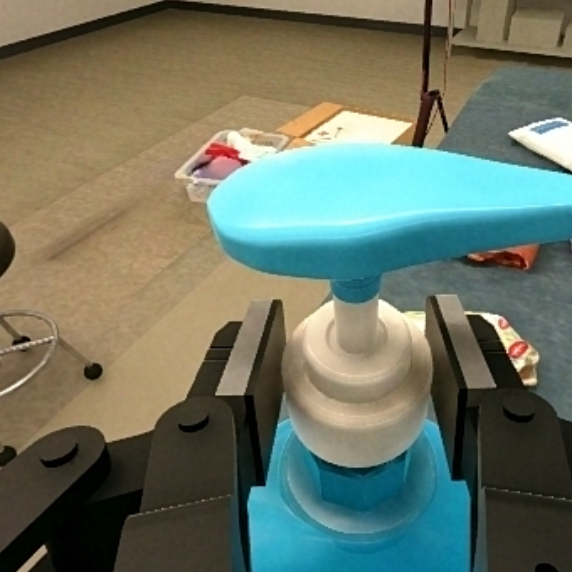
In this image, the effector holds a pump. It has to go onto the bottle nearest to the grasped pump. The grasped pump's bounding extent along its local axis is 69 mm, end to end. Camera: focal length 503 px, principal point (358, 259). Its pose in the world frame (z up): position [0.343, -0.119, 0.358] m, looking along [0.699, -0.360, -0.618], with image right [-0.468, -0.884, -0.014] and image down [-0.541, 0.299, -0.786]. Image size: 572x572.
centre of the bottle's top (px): (357, 426)
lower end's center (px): (357, 398)
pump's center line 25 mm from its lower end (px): (356, 339)
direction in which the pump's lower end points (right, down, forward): [0.01, 0.71, 0.71]

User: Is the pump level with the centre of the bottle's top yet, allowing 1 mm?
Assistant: no
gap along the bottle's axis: 9 mm
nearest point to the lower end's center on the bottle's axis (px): (357, 405)
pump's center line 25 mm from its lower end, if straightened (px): (356, 329)
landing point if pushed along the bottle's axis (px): (358, 418)

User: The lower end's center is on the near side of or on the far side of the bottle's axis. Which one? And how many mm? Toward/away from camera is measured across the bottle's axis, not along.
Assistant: 2 mm to the far side

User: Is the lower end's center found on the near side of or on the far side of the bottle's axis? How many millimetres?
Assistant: 2 mm to the far side

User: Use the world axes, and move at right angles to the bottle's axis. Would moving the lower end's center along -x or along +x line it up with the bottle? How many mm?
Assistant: 2 mm -x

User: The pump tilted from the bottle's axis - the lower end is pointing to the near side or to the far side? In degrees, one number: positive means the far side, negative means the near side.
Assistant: 7

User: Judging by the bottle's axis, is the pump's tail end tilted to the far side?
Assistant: no

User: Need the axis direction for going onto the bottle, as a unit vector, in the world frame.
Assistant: [0.00, 0.00, -1.00]

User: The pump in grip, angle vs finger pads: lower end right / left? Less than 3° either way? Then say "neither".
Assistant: neither
